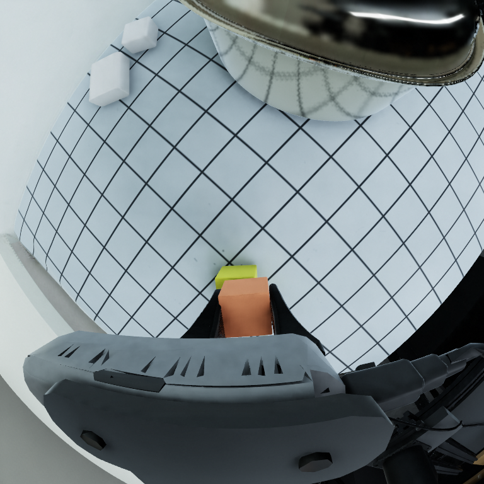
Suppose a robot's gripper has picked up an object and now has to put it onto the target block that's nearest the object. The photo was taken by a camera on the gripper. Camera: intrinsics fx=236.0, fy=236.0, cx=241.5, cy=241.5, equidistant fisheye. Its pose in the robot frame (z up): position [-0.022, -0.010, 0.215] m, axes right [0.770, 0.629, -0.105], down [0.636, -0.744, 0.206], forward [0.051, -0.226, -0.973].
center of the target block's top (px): (236, 296)
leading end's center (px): (247, 297)
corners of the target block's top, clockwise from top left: (214, 277), (254, 276), (257, 313), (218, 313)
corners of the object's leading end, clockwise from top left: (224, 280), (267, 276), (270, 313), (229, 317)
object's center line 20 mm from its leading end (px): (246, 308)
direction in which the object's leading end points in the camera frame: [0.07, -0.17, 0.98]
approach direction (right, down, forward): [0.11, -0.21, 0.97]
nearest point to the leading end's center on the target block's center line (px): (234, 300)
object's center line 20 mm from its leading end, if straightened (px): (245, 309)
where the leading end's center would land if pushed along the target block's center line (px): (248, 293)
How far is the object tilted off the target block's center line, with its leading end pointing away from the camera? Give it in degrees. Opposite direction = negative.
+2
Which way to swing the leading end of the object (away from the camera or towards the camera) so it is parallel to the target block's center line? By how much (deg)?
2° towards
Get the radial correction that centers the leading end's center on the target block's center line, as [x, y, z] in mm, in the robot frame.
[-6.4, -9.1, 0.0]
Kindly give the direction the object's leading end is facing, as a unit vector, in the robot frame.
[-0.01, -0.05, -1.00]
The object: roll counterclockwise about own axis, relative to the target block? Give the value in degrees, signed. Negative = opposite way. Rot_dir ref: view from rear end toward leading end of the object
+3
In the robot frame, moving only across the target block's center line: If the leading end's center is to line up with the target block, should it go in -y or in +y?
-y
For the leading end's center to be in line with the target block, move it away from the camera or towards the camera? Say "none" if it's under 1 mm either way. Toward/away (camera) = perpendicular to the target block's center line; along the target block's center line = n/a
away
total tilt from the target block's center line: 3°
